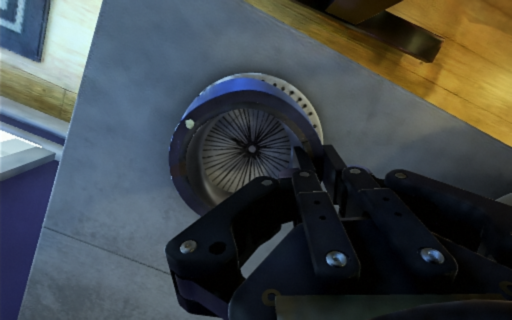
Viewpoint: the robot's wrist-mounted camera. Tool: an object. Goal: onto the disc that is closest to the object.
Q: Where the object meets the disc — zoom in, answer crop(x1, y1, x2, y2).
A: crop(70, 0, 380, 310)
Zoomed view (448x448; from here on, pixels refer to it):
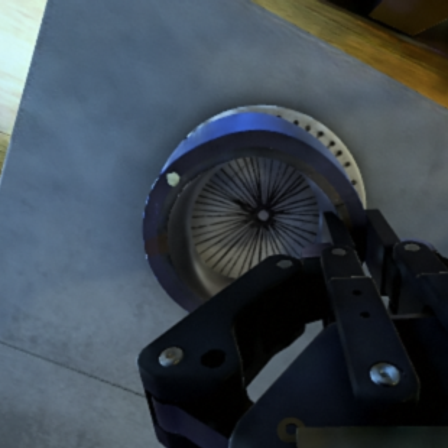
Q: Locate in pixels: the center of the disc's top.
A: (262, 214)
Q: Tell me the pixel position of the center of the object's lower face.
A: (255, 218)
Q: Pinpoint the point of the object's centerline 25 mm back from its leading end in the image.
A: (253, 243)
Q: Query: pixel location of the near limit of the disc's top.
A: (273, 105)
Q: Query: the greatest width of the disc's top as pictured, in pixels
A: 209 px
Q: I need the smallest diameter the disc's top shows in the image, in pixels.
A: 201 px
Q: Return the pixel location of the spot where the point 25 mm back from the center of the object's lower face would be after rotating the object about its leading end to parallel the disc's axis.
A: (253, 234)
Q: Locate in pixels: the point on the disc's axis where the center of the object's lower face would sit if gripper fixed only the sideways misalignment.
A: (261, 219)
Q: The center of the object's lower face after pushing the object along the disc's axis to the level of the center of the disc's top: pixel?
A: (256, 213)
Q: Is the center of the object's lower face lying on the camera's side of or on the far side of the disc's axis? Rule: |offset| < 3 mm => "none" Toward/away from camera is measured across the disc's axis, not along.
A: none
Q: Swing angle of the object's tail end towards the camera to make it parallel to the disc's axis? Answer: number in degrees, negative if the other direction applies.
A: 9
